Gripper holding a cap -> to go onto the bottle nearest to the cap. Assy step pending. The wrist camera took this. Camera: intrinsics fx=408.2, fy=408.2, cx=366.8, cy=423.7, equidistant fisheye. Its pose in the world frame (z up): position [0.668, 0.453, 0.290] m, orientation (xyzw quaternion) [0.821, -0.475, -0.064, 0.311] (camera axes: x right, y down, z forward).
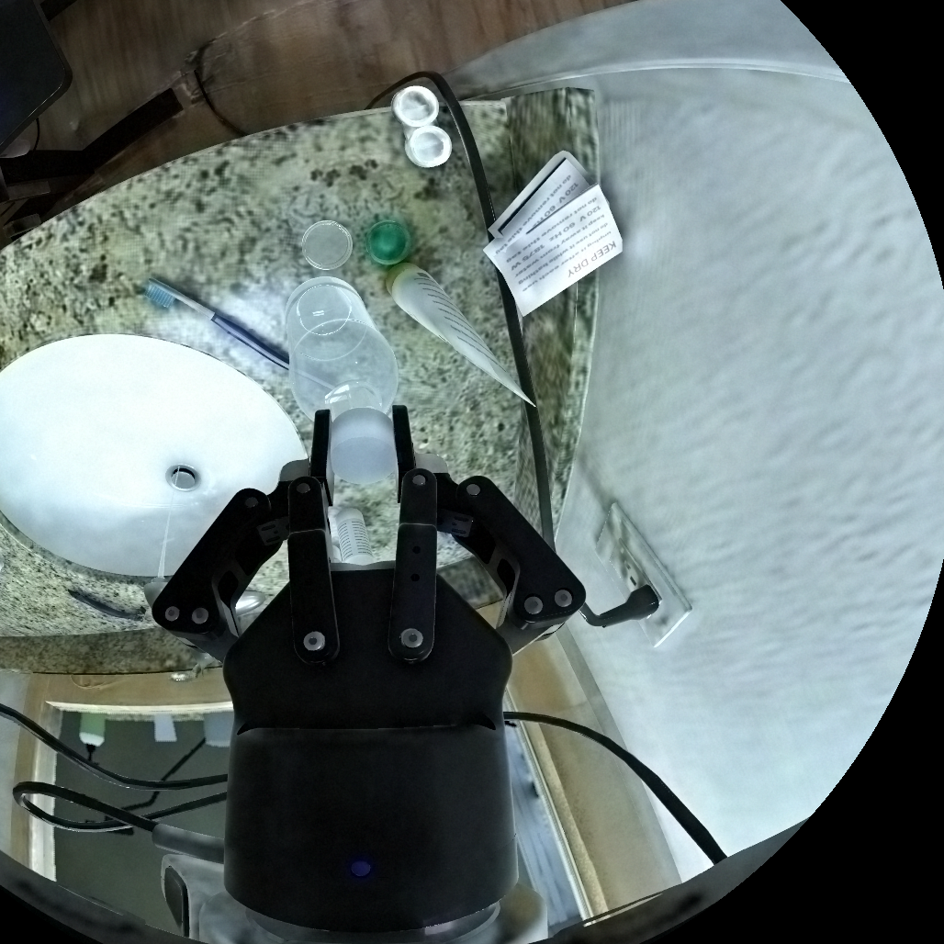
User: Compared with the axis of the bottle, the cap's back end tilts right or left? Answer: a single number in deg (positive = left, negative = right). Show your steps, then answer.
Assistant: Leading end at (362, 432)
10 mm back along its center line: (362, 448)
If it were straight, that would be at (366, 446)
The difference has a component of 4.1 px left
At about 2.36 px/mm, that's 4.1 / 2.36 = 1.7 mm
Its back end leans asin(1.7 / 10) = 10° that way, so its leading end points right
Final answer: 10

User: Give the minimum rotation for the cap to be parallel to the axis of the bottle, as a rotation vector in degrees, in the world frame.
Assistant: [6, 9, 0]

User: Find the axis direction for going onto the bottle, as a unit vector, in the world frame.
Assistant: [0.00, 0.00, -1.00]

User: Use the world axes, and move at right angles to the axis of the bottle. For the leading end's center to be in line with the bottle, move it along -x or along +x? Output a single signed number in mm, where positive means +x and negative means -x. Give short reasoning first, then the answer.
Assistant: Move right ≈ 0.0 mm, along [0.73, -0.69, 0.00]
Move to the far side ≈ 0.0 mm, along [-0.69, -0.73, 0.00]
x: 0.0 × 0.73 + 0.0 × -0.69 = 0.0 mm
Final answer: 0.0

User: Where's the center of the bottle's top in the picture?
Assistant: (360, 427)

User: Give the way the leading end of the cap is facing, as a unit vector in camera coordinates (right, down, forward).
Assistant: [-0.03, -0.64, 0.77]

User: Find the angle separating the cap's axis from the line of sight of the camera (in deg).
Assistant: 41 degrees

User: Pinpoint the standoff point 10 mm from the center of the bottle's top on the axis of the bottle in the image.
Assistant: (364, 440)

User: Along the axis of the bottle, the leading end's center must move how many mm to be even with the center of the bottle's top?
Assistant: 4.3 mm

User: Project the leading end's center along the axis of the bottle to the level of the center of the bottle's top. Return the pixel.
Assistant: (360, 427)
